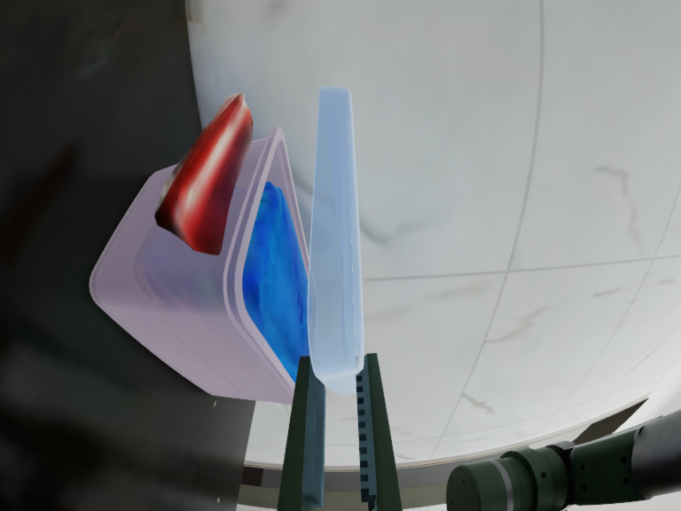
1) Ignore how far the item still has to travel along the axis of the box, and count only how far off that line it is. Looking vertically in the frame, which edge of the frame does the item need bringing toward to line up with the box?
The bottom edge

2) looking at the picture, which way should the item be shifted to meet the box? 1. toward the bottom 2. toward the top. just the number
1

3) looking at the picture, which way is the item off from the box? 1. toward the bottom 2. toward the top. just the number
2

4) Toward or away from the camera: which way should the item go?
Away from the camera

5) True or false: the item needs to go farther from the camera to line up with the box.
True
